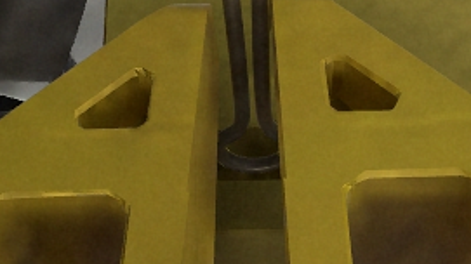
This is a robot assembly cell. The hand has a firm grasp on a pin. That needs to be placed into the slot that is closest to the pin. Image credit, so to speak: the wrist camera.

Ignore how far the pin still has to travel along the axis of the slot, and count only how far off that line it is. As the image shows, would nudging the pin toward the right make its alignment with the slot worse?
No
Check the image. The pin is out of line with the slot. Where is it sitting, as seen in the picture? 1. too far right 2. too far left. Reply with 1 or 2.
2
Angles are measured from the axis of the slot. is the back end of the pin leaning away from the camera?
yes
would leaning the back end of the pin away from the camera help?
no
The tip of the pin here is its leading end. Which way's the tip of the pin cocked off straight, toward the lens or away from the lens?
Toward
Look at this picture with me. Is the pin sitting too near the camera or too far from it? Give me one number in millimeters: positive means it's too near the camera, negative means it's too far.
+2.8 mm
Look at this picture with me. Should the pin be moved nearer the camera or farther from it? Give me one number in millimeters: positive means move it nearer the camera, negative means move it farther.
-2.8 mm
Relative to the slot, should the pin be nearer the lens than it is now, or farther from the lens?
Farther
